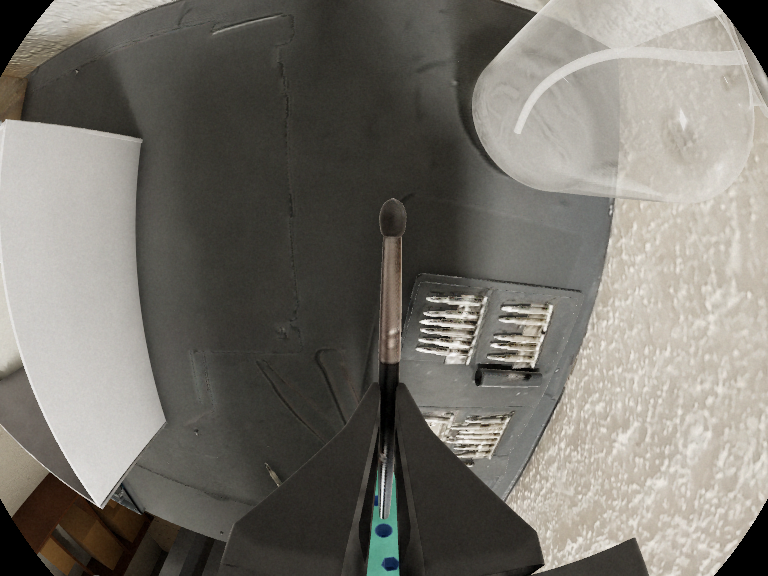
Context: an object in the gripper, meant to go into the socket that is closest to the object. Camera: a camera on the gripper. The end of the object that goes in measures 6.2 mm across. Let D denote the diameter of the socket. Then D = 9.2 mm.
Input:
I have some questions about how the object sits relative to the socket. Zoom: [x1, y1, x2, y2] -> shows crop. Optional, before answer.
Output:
[330, 470, 430, 570]
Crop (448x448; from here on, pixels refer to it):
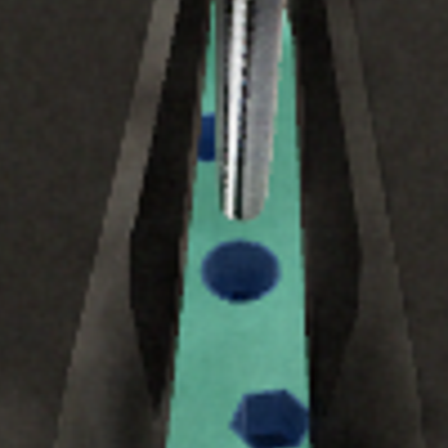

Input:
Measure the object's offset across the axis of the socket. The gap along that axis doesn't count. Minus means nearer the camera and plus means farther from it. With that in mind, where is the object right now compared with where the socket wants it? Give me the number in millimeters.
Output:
-2 mm

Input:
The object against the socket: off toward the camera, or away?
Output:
toward the camera

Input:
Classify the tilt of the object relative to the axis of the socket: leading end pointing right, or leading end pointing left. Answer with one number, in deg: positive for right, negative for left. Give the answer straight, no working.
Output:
0

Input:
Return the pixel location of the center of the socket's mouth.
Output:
(240, 270)

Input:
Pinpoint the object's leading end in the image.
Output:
(241, 211)

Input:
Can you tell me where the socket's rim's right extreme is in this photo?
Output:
(277, 271)

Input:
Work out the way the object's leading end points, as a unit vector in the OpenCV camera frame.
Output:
[-0.02, 0.97, 0.25]

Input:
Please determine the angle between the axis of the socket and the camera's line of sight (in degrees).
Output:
28°

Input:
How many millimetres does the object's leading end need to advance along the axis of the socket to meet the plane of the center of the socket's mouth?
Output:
20 mm

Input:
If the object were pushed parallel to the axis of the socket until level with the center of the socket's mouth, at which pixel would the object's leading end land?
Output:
(239, 286)
